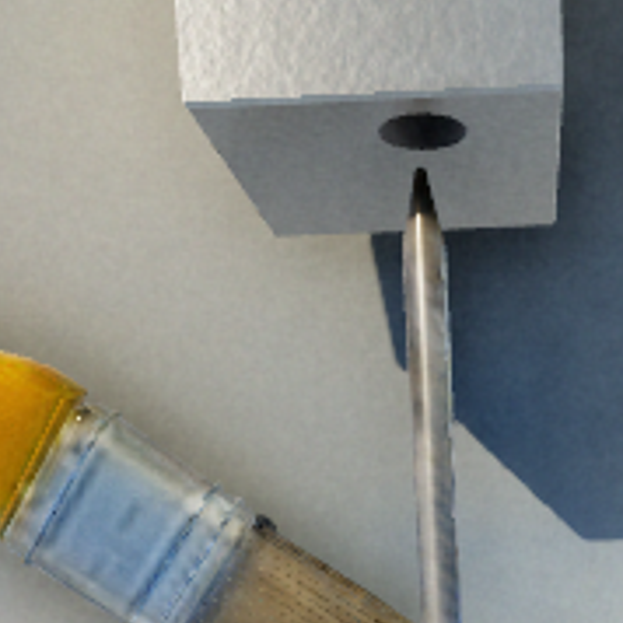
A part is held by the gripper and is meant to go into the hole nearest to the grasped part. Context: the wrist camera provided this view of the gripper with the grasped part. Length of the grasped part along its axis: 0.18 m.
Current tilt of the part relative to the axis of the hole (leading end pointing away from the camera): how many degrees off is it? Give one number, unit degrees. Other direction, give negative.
-1
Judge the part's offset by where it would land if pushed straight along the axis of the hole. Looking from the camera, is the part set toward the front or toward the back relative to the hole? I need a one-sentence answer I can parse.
It is set toward the back.
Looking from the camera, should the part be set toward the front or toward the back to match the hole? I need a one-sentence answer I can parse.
It should be set toward the front.
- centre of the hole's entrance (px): (422, 132)
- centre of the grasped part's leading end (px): (420, 169)
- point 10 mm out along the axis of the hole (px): (427, 235)
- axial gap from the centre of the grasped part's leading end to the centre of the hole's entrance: 1.6 mm
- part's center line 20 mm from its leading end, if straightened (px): (428, 363)
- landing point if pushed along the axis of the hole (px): (419, 153)
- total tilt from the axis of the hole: 1°
